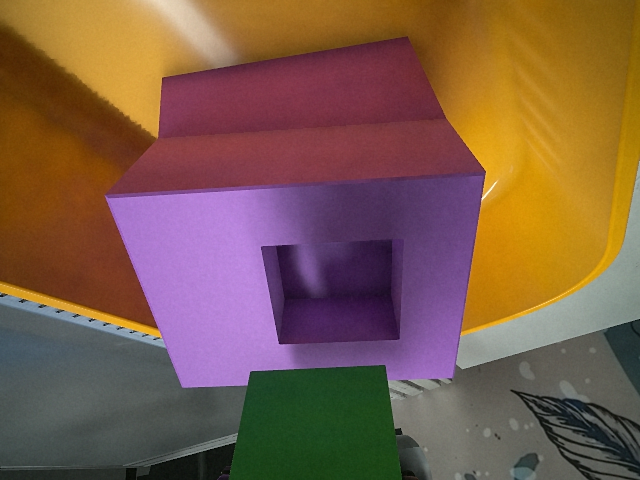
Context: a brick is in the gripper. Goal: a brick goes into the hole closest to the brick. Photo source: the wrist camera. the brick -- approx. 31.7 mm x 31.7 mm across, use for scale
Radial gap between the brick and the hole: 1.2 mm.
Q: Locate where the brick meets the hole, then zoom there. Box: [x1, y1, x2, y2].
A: [150, 90, 540, 480]
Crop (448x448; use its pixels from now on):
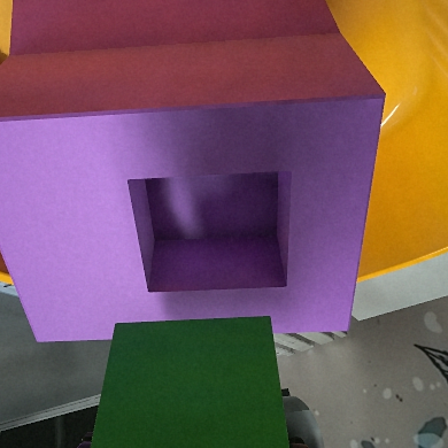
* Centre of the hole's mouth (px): (213, 237)
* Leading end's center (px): (198, 367)
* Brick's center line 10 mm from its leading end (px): (198, 411)
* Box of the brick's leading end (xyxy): [114, 315, 271, 412]
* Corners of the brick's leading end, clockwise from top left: (114, 322), (270, 315), (271, 407), (138, 412)
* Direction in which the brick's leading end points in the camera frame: [0.02, -0.54, 0.84]
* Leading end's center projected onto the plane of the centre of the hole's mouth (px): (199, 303)

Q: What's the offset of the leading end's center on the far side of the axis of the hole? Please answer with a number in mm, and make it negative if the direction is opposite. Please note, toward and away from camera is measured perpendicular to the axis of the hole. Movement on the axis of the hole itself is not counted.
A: 22

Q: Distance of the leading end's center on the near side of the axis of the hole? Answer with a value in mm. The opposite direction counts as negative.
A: -22

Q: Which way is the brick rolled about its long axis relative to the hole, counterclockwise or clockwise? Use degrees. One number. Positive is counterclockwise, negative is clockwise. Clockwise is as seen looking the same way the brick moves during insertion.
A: 0.9

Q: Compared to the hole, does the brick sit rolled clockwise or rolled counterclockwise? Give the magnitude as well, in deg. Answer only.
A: 0.9° counterclockwise
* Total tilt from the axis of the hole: 1.3°
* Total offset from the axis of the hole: 22 mm
